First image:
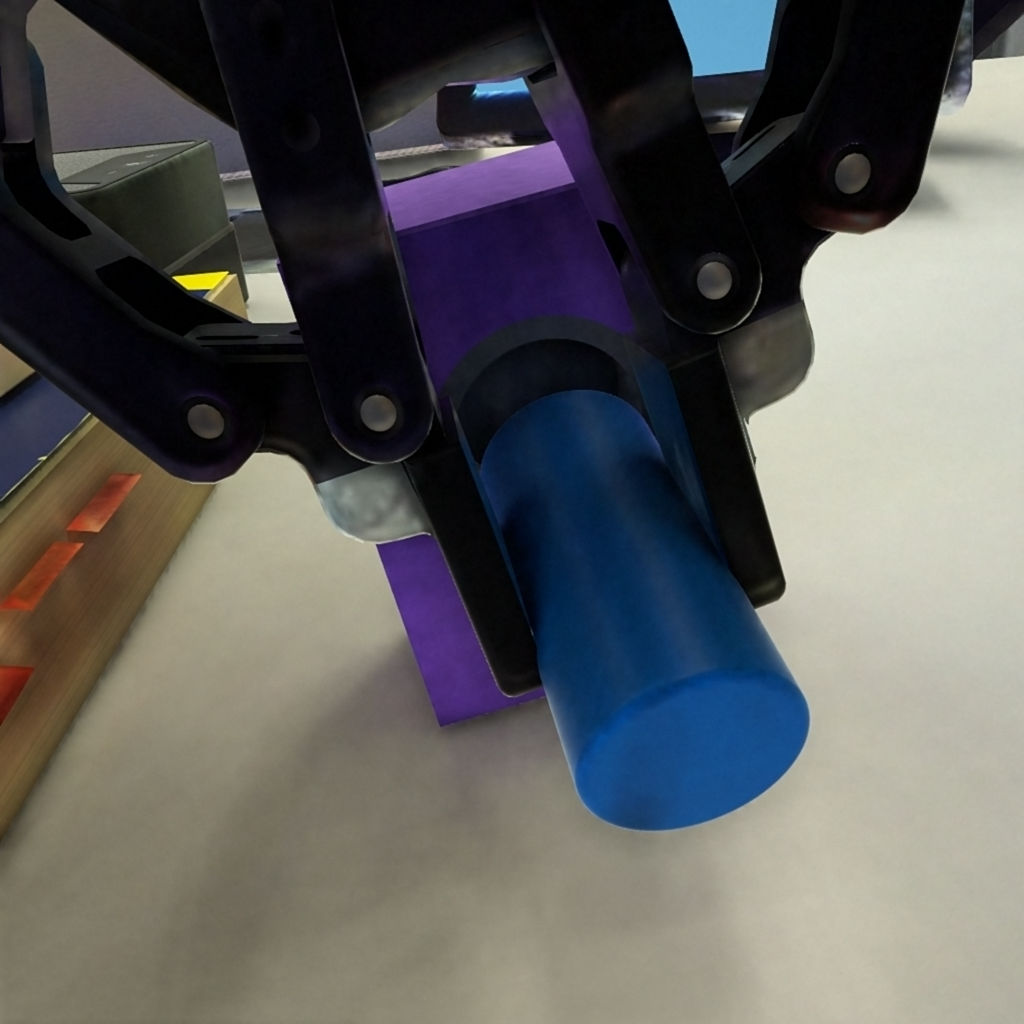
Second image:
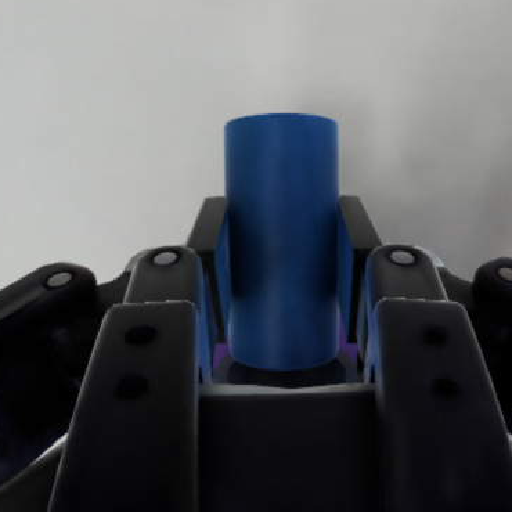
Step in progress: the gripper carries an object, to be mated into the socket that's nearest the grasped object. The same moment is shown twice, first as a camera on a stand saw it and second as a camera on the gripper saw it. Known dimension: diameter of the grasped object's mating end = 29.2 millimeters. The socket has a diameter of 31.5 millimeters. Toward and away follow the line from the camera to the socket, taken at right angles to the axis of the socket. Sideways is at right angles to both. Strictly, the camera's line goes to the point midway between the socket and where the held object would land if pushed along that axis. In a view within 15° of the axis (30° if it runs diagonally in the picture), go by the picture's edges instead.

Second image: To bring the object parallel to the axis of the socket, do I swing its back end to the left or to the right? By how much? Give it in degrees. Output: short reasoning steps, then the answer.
Leading end at (284, 352)
50 mm back along its center line: (281, 162)
If it were straight, that would be at (280, 162)
The difference has a component of 1.1 px to the right
At about 4.13 px/mm, that's 1.1 / 4.13 = 0.3 mm
Its back end leans asin(0.3 / 50) = 0° that way
So: 0°
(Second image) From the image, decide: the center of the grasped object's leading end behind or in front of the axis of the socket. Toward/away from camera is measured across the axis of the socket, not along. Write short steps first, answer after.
The second image: leading end at (284, 352), socket at (286, 373)
The first image: leading end at (565, 463), socket at (549, 431)
Let g be the gap along the axis, d the offset away from the second image's camera, and s the offset to the right in the second image
s ≈ -0.6 mm
In the second image it looks 5.6 mm out along the axis: 0.85 g + 0.53 d = 5.6
In the first image it looks 6.0 mm out along the axis: 0.44 g + 0.89 d - 0.11 s = 6.0
Solving: g = 3.5 mm, d = 4.9 mm
So: behind
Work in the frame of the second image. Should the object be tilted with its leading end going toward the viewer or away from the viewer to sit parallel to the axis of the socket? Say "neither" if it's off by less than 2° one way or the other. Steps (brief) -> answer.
If it were straight, the object would be seen about 60° from end-on
It's seen about 71° from end-on
Its back end leans 71 - 60 = 11° away from the viewer, so its leading end points toward the viewer
So: away
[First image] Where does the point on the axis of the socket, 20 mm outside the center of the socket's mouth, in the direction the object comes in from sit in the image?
(576, 484)
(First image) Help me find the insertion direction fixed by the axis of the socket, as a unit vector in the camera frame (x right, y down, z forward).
[-0.16, -0.46, 0.87]
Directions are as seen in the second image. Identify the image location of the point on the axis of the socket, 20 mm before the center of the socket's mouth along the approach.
(285, 303)
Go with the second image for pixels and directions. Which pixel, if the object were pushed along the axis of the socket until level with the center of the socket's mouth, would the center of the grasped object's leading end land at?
(284, 363)
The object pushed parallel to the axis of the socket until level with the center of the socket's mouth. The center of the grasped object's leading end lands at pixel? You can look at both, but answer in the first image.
(561, 454)
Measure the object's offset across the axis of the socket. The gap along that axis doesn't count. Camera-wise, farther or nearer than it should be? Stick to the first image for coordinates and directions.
Farther
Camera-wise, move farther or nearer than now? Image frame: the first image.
Nearer
